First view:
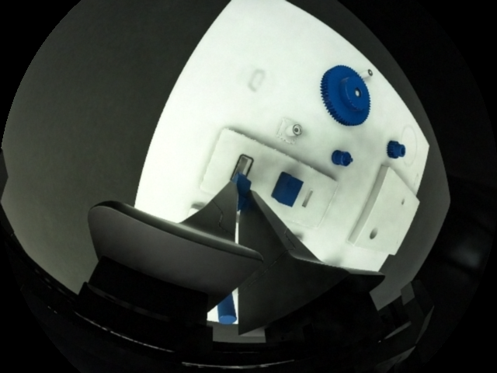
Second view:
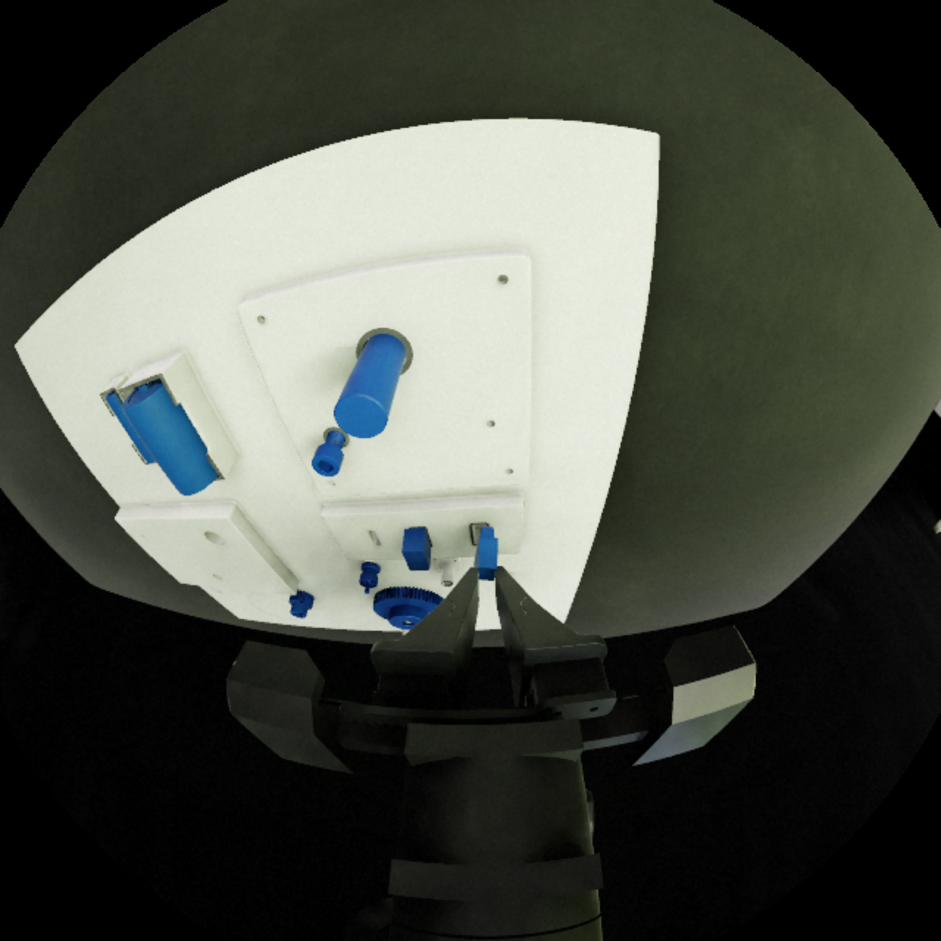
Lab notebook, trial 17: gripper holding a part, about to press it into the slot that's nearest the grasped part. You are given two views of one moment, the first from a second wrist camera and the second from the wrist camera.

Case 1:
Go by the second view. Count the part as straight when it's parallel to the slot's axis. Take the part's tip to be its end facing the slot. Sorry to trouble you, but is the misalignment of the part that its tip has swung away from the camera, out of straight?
Yes

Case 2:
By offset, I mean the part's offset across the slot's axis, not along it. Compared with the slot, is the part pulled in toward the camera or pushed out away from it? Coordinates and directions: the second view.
Pulled in

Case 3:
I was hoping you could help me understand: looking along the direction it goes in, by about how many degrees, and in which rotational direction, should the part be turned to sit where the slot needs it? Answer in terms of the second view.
12° counterclockwise

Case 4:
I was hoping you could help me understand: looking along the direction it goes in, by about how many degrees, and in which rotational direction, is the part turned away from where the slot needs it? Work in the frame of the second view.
12° clockwise

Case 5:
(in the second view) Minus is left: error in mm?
2.5 mm

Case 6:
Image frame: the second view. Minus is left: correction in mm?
-2.5 mm

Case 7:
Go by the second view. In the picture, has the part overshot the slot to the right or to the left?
It has overshot to the right.
